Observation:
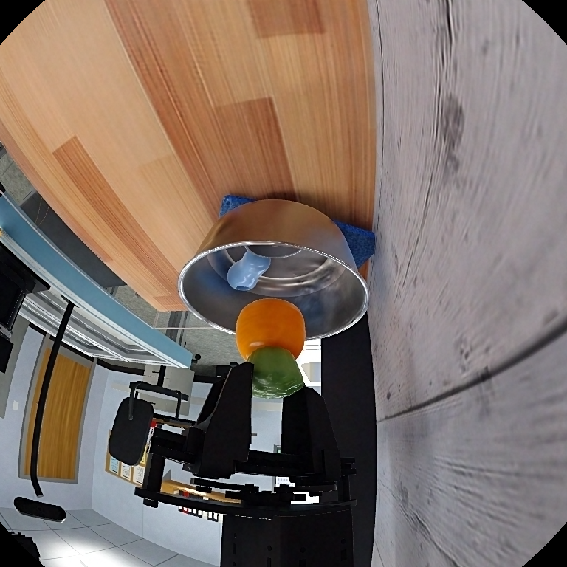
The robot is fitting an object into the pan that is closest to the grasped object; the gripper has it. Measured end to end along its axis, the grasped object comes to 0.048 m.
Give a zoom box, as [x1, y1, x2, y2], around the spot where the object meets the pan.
[150, 140, 470, 460]
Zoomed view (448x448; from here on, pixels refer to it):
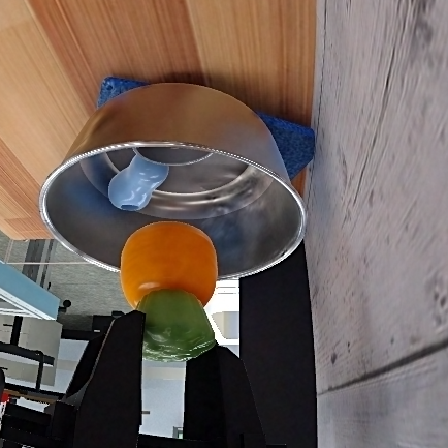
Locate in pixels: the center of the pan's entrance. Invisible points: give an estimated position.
(170, 234)
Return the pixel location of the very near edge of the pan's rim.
(177, 147)
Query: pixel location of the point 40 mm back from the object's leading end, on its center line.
(168, 333)
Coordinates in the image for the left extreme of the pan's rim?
(47, 223)
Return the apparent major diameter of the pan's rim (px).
257 px
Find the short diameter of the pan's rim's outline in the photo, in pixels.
130 px
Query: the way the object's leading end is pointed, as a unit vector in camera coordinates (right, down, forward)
[-0.03, -0.68, 0.73]
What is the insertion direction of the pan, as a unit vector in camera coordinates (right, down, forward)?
[0.04, -0.84, 0.55]
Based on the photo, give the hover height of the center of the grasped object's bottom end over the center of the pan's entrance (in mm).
5.9 mm
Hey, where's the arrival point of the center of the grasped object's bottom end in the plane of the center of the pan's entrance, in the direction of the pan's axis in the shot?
(169, 235)
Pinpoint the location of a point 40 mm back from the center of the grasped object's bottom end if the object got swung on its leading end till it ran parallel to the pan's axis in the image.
(162, 341)
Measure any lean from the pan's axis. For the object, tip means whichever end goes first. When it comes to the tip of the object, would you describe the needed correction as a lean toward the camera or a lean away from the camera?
Toward
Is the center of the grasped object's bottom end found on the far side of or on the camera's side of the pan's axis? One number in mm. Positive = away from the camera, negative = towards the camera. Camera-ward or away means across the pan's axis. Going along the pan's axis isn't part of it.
0.9
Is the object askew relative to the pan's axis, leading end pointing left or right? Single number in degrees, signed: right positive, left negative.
-3
